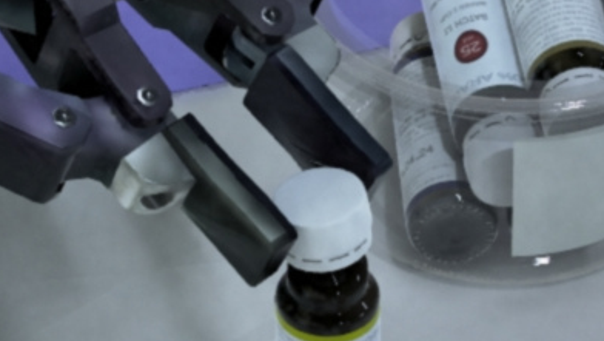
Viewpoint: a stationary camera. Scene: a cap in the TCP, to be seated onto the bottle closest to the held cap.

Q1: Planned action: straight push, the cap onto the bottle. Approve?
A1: No. Tilt the cap's tail end 8° right and 4° closer to the camera, pivoting on its bottom. Then push it straight on.
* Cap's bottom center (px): [326, 242]
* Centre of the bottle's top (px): [327, 264]
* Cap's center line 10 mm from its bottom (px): [320, 208]
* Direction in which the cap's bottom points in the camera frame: [0.14, 0.78, 0.60]
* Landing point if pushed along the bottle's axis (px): [326, 264]
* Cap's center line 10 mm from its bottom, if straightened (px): [326, 210]
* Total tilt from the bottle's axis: 9°
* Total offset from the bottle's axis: 0.0002 m
